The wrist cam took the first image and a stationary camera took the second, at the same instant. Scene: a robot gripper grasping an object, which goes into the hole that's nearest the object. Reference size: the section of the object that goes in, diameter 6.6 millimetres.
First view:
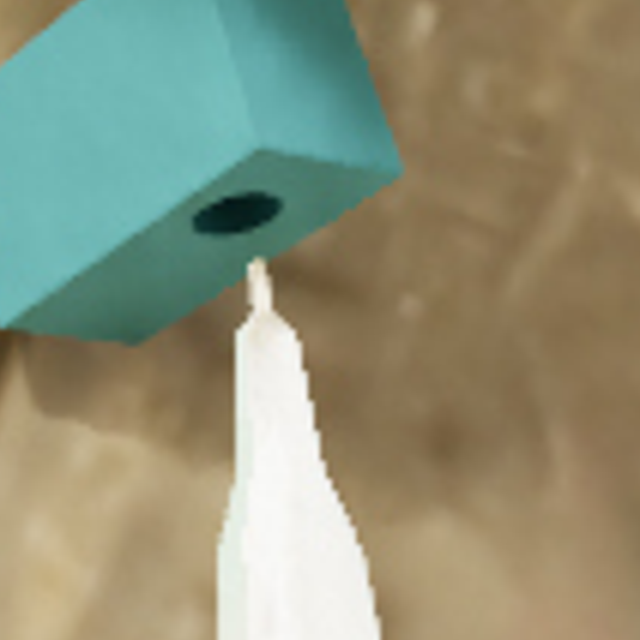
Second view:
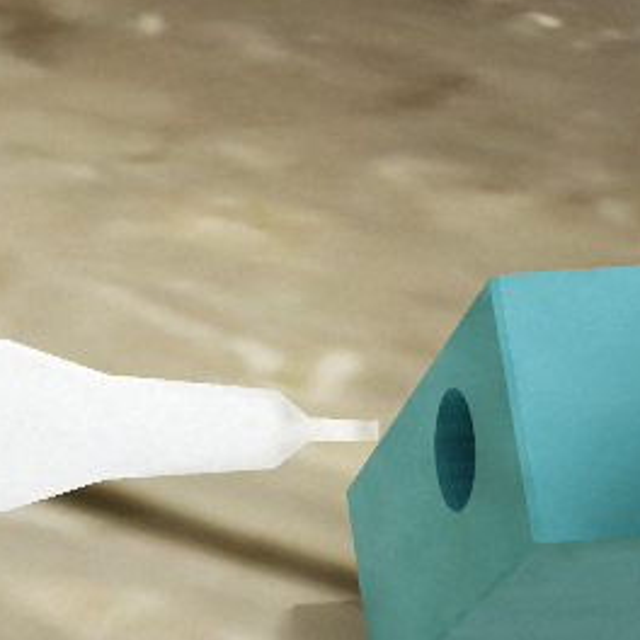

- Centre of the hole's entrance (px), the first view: x=236, y=215
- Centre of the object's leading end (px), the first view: x=257, y=262
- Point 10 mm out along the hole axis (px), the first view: x=263, y=305
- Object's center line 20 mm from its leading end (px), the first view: x=279, y=461
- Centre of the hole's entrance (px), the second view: x=454, y=450
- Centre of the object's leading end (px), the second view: x=377, y=430
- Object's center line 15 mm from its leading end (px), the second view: x=181, y=428
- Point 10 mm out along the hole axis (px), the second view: x=328, y=458
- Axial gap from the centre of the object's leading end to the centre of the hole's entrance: 6 mm
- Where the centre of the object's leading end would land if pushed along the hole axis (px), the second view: x=459, y=425
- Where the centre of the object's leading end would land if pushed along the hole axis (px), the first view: x=240, y=204
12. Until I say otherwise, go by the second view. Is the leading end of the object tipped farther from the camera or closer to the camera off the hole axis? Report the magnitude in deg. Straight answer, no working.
8 degrees closer
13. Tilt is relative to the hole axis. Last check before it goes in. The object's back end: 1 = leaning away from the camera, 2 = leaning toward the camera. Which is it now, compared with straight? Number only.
1
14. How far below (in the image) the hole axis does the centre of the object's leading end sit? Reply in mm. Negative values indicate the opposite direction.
-2
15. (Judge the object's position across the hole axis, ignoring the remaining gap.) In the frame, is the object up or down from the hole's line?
It's up from the line in the frame.
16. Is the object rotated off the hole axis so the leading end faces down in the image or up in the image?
Down
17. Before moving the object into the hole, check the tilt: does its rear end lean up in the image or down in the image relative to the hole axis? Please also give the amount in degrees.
5 degrees up
